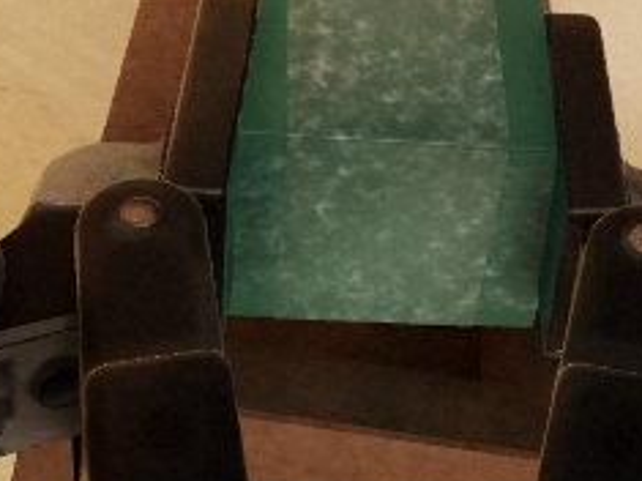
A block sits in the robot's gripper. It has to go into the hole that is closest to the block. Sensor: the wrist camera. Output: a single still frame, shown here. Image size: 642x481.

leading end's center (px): [375, 211]
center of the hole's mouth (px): [364, 234]
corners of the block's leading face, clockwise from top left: [237, 105], [509, 123], [533, 331], [211, 318]
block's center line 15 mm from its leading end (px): [389, 114]
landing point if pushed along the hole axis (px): [363, 246]

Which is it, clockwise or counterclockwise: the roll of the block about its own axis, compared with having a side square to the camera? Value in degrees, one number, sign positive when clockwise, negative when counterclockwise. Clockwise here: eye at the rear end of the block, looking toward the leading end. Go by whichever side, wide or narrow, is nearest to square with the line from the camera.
-5.5

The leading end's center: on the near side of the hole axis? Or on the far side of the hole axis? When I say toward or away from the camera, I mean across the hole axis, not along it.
near side

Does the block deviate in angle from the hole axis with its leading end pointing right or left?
right

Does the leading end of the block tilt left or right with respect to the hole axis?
right

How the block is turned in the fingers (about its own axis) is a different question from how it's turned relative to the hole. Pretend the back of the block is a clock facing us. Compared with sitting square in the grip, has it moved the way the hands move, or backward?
It has moved backward, 1.6°.

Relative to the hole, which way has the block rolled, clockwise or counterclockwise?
counterclockwise

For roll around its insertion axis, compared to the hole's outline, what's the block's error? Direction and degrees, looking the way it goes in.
Counterclockwise 1.6°

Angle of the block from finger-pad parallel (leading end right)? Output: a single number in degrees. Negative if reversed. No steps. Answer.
-1.9

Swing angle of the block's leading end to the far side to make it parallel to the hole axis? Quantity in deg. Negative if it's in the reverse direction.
0.3
